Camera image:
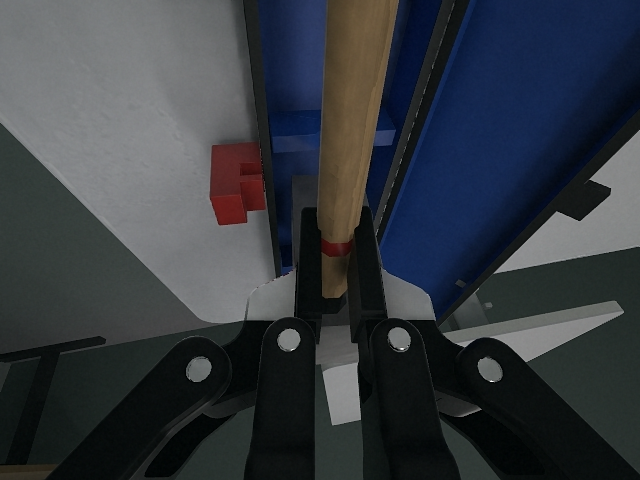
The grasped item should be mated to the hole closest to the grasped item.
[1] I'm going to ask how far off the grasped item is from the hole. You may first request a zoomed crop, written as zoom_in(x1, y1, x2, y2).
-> zoom_in(250, 220, 380, 350)
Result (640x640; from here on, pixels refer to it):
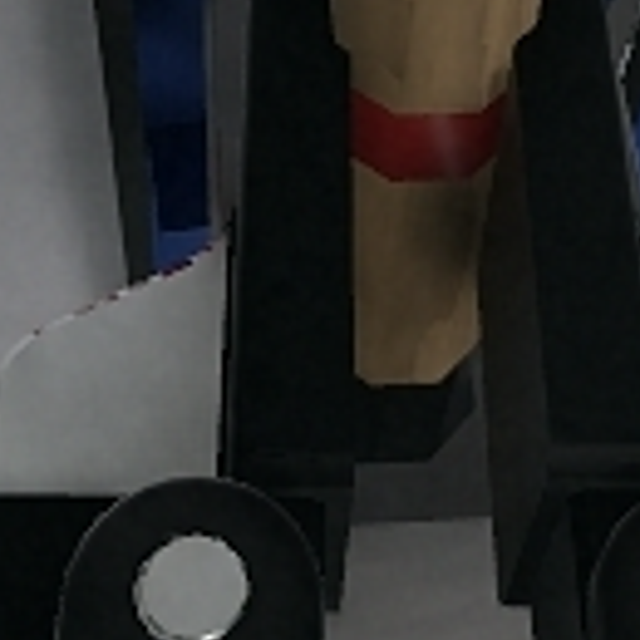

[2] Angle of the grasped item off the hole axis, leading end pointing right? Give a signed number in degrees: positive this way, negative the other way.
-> 3

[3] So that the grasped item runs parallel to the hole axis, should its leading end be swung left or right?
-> left

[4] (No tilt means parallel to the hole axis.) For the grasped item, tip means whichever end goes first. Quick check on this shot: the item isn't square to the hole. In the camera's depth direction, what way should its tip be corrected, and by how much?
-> Away from the camera, 8°

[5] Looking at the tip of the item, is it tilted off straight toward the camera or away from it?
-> Toward
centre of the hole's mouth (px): (382, 377)
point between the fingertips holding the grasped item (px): (412, 28)
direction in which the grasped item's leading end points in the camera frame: [-0.04, 0.70, 0.71]
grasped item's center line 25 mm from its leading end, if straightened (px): (433, 134)
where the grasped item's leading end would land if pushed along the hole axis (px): (383, 378)
